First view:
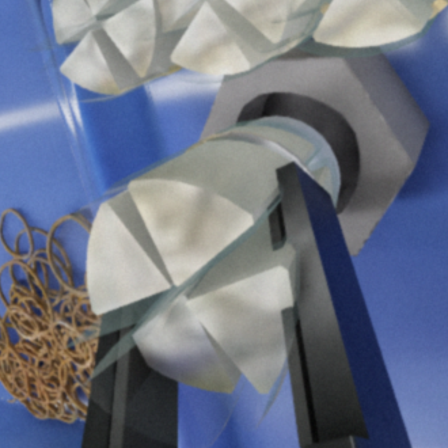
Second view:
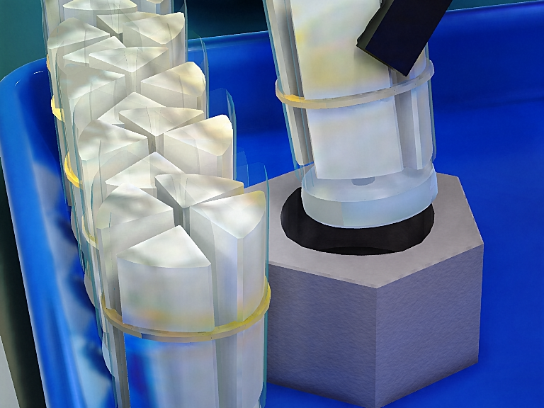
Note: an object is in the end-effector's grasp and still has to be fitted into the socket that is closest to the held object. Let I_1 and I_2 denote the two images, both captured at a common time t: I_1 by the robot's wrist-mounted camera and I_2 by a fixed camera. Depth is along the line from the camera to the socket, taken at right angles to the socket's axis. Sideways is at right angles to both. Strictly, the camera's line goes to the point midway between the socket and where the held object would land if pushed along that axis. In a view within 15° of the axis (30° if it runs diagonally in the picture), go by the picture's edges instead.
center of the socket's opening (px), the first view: (291, 157)
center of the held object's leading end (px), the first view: (280, 173)
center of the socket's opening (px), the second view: (357, 214)
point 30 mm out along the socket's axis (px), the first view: (250, 200)
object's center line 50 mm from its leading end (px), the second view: (347, 25)
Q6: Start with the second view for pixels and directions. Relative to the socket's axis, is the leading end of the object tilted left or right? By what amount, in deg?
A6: right, 7.6°
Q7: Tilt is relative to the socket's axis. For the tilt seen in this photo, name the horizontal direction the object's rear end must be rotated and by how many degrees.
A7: Right, 7.6°
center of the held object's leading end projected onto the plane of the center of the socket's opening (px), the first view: (286, 167)
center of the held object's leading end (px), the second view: (370, 201)
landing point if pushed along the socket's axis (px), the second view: (370, 218)
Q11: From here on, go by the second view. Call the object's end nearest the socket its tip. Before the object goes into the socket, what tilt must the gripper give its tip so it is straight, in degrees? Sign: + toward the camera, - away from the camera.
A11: -7.0°
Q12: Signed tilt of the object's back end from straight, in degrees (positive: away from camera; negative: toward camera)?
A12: +7.0°
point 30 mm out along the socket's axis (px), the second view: (357, 116)
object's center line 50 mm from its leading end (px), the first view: (220, 244)
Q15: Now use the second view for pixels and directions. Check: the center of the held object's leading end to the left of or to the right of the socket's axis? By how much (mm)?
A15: right, 3.7 mm
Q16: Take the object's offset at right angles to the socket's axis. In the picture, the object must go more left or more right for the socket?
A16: More left
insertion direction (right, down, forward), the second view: [0.02, 0.86, 0.50]
